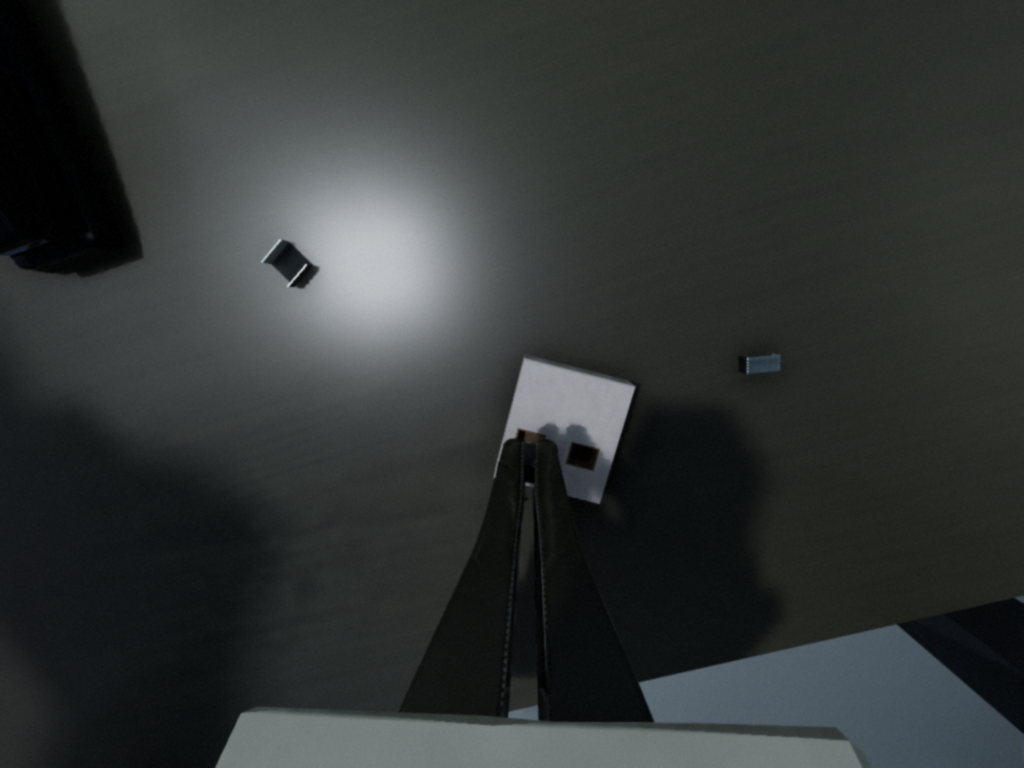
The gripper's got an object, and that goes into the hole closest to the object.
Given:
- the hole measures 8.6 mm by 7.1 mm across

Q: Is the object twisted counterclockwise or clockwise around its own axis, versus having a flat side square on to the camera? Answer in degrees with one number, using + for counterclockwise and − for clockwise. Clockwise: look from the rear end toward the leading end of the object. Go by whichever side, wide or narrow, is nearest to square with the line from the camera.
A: -12

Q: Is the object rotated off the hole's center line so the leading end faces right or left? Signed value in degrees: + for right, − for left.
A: 1

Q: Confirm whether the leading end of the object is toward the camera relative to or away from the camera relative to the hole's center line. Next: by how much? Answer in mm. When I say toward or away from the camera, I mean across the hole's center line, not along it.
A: Toward, 3.3 mm

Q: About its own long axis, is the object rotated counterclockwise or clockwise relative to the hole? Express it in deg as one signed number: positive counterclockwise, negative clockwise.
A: 1

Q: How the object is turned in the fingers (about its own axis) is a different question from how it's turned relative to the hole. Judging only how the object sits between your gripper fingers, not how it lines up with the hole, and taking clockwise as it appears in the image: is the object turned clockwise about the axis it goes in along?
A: Yes

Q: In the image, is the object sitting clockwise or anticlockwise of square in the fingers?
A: clockwise

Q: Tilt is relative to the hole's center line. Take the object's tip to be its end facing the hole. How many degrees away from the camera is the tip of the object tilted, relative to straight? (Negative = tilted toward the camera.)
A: -15°

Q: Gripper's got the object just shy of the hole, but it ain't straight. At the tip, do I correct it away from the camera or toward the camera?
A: Away

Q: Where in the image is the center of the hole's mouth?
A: (529, 442)

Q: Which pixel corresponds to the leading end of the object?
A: (529, 450)

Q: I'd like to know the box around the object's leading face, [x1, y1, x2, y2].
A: [515, 440, 543, 459]

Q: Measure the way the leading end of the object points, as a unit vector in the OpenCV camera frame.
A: [0.04, -0.42, 0.91]

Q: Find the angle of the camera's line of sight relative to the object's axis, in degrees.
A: 33°

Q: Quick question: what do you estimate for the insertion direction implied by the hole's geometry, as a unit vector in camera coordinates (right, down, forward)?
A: [0.04, -0.17, 0.98]

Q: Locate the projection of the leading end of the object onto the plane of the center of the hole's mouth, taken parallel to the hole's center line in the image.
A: (529, 433)

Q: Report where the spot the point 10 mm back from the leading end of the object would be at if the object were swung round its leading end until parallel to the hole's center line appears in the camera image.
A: (529, 461)

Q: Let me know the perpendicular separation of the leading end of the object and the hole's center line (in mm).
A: 3.3 mm
